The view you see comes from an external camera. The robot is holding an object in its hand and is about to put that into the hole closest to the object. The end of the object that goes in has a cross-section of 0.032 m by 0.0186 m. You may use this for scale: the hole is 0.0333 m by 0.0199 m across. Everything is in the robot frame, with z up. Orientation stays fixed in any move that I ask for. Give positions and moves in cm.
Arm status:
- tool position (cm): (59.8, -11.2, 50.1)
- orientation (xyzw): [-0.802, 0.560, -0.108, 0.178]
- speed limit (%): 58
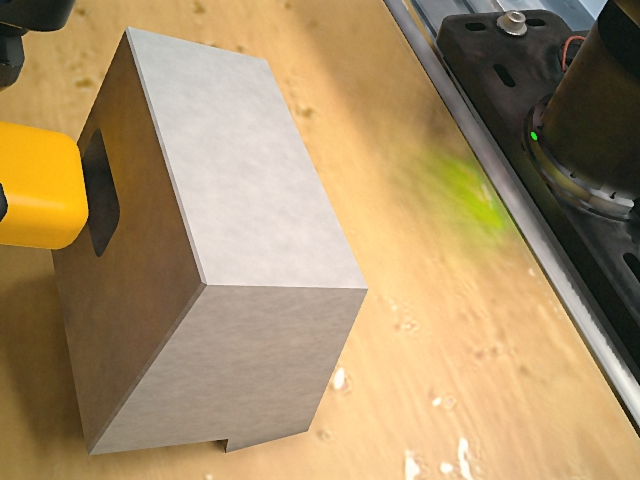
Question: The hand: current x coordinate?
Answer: 59.8
